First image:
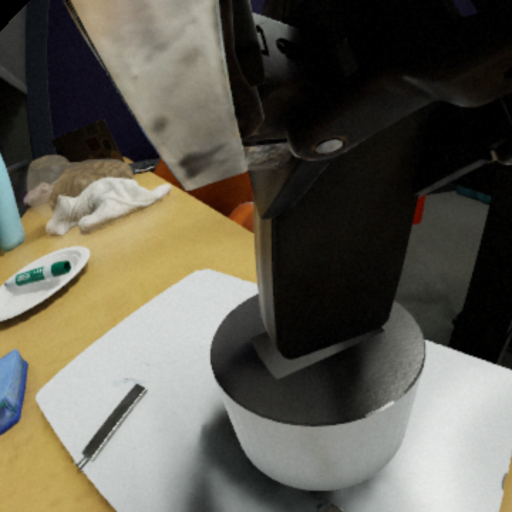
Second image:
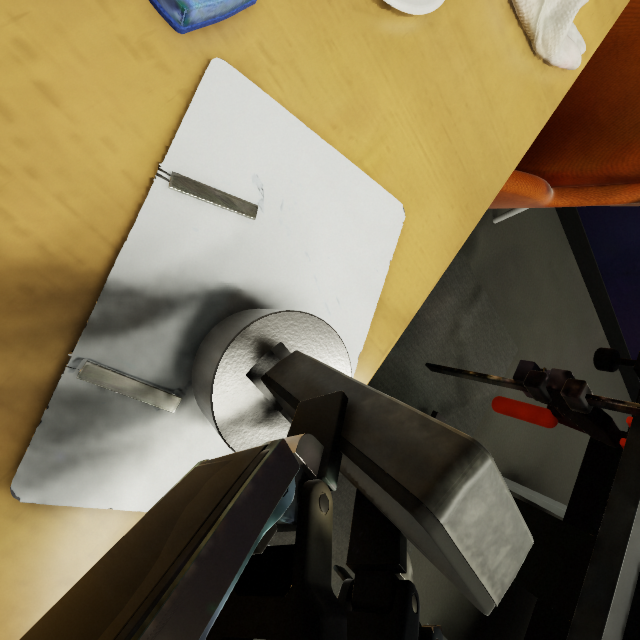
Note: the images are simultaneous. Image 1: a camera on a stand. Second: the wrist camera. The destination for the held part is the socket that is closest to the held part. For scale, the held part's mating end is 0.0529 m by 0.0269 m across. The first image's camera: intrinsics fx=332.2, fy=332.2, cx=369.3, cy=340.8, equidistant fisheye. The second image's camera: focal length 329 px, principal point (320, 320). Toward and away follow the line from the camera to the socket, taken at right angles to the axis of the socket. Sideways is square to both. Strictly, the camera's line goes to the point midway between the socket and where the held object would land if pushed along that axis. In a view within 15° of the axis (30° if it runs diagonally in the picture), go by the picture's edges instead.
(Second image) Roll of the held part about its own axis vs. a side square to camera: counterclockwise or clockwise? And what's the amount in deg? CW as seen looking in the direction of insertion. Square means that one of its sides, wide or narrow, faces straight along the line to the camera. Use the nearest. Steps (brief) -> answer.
Across its leading end, its midline runs from (281, 406) to (313, 377)
Square to the camera, that would run from (284, 409) to (310, 374)
So it's rolled about 14° clockwise
=> Clockwise, 14°
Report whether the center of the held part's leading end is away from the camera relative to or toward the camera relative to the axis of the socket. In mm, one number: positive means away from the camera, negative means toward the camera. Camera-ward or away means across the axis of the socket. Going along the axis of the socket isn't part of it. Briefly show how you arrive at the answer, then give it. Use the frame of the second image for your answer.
The second image: leading end at (297, 391), socket at (290, 387)
The first image: leading end at (324, 325), socket at (317, 334)
Let g be the gap along the axis, d the offset away from the second image's camera, and s the offset downward in the second image
s ≈ 0.1 mm
In the second image it looks 5.2 mm out along the axis: 0.49 g + 0.87 d = 5.2
In the first image it looks 3.8 mm out along the axis: 0.77 g + 0.48 d - 0.42 s = 3.8
Solving: g = 1.9 mm, d = 4.9 mm
=> 4.9
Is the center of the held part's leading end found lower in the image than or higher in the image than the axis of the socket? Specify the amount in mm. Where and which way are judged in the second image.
Lower, 0.1 mm
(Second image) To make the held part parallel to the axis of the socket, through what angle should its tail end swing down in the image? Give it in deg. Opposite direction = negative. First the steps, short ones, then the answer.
Leading end at (297, 391)
50 mm back along its center line: (339, 423)
If it were straight, that would be at (345, 415)
The difference has a component of 9.9 px down in the image
At about 2.14 px/mm, that's 9.9 / 2.14 = 4.6 mm
Its tail end leans asin(4.6 / 50) = 5° that way, so its leading end points up in the image
=> -5
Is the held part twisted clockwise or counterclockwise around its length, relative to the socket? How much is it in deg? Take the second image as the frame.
Clockwise, 4°
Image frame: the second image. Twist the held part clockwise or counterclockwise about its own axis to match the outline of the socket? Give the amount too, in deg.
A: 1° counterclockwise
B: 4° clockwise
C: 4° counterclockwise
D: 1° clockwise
C
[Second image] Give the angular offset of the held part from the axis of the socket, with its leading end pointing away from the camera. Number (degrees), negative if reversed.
1
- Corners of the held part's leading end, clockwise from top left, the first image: (264, 322), (353, 296), (383, 328), (288, 363)
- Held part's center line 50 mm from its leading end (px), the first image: (332, 220)
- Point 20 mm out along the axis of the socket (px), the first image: (316, 295)
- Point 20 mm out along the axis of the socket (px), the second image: (306, 395)
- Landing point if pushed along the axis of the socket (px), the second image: (296, 391)
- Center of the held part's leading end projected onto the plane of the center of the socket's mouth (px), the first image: (324, 329)
